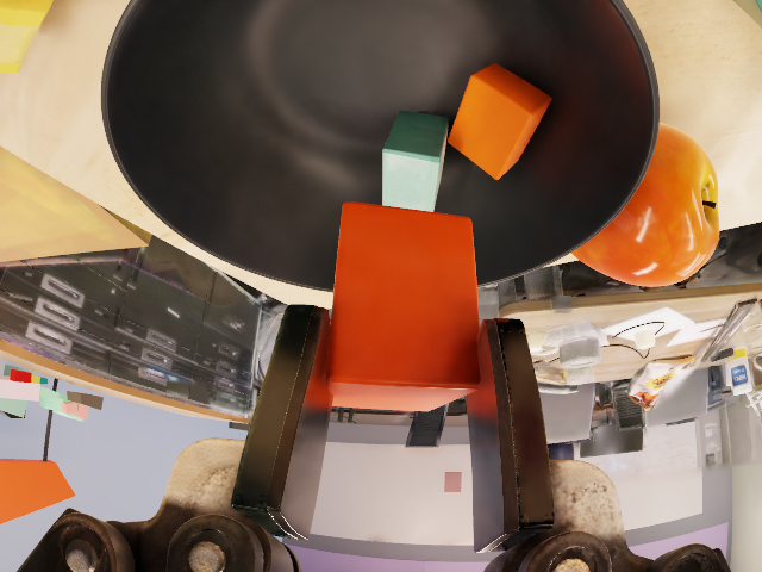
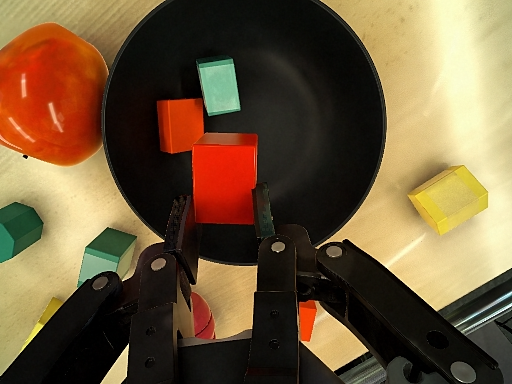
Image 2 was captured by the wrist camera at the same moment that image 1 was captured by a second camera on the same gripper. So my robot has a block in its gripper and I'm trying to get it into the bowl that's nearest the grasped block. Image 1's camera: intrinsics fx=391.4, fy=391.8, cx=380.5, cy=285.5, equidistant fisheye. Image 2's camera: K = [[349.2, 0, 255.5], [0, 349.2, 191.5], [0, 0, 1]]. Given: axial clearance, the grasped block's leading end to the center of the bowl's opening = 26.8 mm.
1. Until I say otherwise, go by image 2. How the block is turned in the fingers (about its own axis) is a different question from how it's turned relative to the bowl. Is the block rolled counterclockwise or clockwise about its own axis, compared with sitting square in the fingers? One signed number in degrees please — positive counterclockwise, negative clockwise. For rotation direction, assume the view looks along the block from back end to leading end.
-10
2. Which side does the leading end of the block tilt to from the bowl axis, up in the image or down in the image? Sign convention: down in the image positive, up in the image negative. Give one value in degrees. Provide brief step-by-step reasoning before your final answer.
Leading end at (231, 166)
30 mm back along its center line: (225, 182)
If it were straight, that would be at (225, 181)
The difference has a component of 0.8 px down in the image
At about 2.13 px/mm, that's 0.8 / 2.13 = 0.4 mm
Its back end leans asin(0.4 / 30) = 1° that way, so its leading end points up in the image
Answer: -1
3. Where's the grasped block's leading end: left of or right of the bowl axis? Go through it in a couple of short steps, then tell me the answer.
Leading end at (231, 166), bowl at (243, 138)
Gap along the axis ≈ 26.8 mm
Pushed straight in, it lands at (235, 157)
Its miss has a component of 8.4 px left
Scale that way ≈ 1.65 px/mm
Offset = 8.4 / 1.65 = 5.1 mm
Answer: left
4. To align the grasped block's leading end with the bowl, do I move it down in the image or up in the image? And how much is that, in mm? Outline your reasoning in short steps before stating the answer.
Leading end at (231, 166), bowl at (243, 138)
Gap along the axis ≈ 26.8 mm
Pushed straight in, it lands at (235, 157)
Its miss has a component of 18.3 px down in the image
Scale that way ≈ 1.64 px/mm
Offset = 18.3 / 1.64 = 11.2 mm
Answer: up, 11.2 mm
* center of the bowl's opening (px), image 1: (374, 189)
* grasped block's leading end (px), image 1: (394, 249)
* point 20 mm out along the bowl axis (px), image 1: (371, 245)
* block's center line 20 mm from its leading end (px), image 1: (391, 327)
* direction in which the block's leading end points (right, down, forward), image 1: [0.05, -0.91, 0.42]
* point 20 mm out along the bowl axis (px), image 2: (241, 144)
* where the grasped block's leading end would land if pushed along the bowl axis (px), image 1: (396, 167)
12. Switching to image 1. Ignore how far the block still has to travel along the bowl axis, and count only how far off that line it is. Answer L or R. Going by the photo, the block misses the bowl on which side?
R
